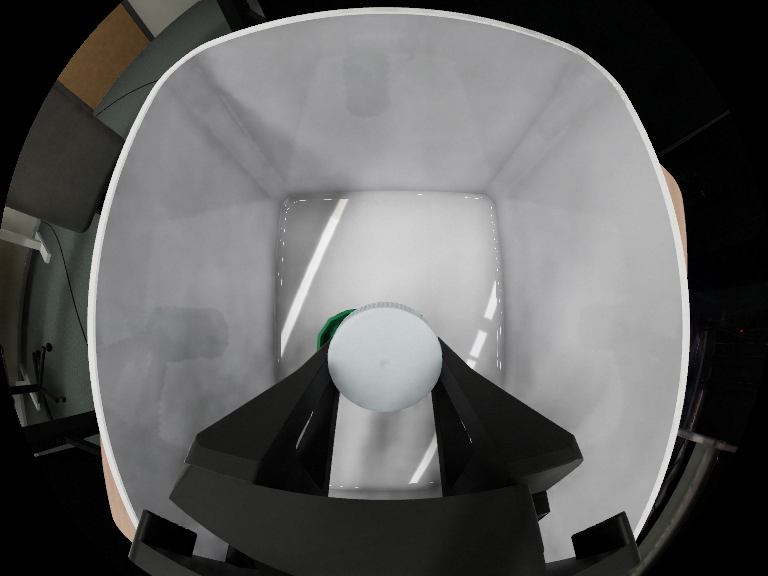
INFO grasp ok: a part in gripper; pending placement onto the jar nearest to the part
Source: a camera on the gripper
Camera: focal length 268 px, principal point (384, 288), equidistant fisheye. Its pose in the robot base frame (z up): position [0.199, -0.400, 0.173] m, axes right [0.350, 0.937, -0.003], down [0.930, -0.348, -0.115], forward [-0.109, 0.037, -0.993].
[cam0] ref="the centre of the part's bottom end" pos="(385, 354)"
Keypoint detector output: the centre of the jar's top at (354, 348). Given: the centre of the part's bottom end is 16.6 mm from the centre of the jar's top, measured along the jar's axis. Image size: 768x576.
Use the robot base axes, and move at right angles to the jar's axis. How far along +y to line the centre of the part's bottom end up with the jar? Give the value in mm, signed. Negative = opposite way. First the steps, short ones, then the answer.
Move right ≈ -13.5 mm, along [0.35, 0.94, 0.00]
Move down in the image ≈ -0.4 mm, along [0.94, -0.35, 0.00]
y: -13.5 × 0.94 + -0.4 × -0.35 = -12.5 mm
=> -12.5
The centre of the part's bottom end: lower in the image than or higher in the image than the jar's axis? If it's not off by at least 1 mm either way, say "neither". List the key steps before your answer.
Leading end at (385, 354), jar at (354, 348)
Gap along the axis ≈ 16.6 mm
Pushed straight on, it lands at (385, 349)
Its miss has a component of 0.8 px down in the image
Scale that way ≈ 2.24 px/mm
Offset = 0.8 / 2.24 = 0.4 mm
=> neither
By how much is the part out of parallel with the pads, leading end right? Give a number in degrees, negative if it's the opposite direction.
0
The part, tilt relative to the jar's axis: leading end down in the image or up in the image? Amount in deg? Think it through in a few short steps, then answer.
Leading end at (385, 354)
10 mm back along its center line: (384, 365)
If it were straight, that would be at (385, 358)
The difference has a component of 6.8 px down in the image
At about 2.85 px/mm, that's 6.8 / 2.85 = 2.4 mm
Its back end leans asin(2.4 / 10) = 14° that way, so its leading end points up in the image
=> Up, 14°
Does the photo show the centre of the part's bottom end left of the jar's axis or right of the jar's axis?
Right
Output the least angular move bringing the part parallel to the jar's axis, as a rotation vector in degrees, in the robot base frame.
[-5, -13, 0]
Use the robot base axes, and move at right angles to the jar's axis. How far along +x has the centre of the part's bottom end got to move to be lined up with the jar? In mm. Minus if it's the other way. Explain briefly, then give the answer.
Move right ≈ -13.5 mm, along [0.35, 0.94, 0.00]
Move down in the image ≈ -0.4 mm, along [0.94, -0.35, 0.00]
x: -13.5 × 0.35 + -0.4 × 0.94 = -5.1 mm
=> -5.1
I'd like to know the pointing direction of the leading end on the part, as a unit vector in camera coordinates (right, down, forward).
[0.01, -0.12, 0.99]
